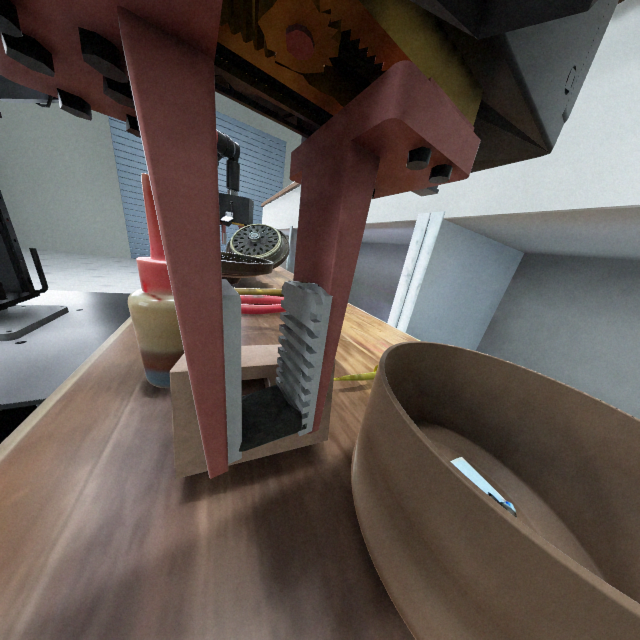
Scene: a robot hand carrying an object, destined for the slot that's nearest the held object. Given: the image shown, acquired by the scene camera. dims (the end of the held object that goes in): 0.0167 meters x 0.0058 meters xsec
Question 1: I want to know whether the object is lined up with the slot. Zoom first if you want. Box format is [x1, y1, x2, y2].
[170, 330, 320, 480]
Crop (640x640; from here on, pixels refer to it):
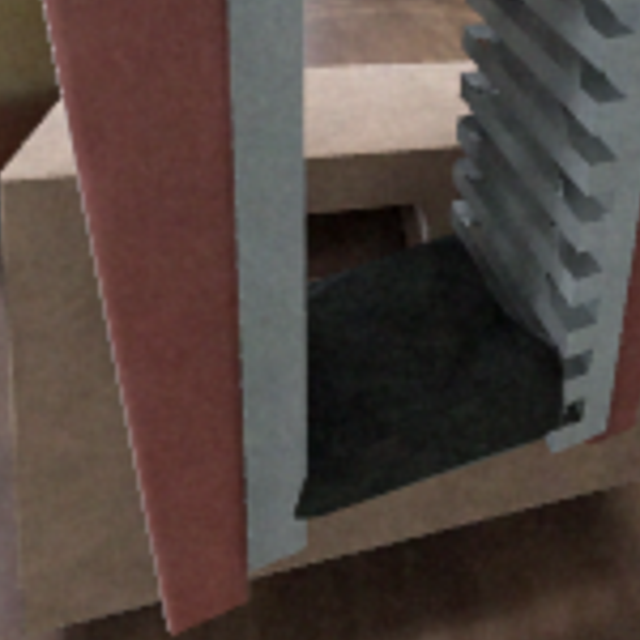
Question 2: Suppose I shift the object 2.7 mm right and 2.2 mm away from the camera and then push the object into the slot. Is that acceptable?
Not yet. That move goes the wrong way. Tilt the object's tail end 6° left and 2° away from the camera, pivoting on its leading end. Twist it 4° clockwise, as seen from its tail end. Shift the object 2.7 mm left and 2.2 mm away from the camera. Then push it straight in.
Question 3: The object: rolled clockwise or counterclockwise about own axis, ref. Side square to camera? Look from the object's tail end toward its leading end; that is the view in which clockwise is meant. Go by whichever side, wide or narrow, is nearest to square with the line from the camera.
Clockwise
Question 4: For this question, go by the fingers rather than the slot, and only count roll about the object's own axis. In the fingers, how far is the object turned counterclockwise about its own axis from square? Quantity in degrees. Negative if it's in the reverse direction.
+1
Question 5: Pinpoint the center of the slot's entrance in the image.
(331, 244)
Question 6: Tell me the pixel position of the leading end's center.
(368, 278)
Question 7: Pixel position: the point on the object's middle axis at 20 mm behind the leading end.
(431, 438)
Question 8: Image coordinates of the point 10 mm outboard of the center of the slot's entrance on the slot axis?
(334, 305)
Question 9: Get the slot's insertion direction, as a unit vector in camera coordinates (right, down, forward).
[-0.37, -0.18, 0.91]
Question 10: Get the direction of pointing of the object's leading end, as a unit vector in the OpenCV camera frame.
[-0.48, -0.13, 0.87]
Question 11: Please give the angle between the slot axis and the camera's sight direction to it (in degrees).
29°
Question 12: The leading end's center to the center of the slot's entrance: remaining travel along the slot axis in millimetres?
10.8 mm
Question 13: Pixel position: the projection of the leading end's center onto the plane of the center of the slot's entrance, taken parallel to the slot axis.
(360, 216)
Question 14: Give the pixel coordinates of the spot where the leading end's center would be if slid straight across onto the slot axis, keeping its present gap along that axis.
(335, 311)
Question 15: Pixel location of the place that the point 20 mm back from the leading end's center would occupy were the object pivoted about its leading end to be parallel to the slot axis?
(392, 462)
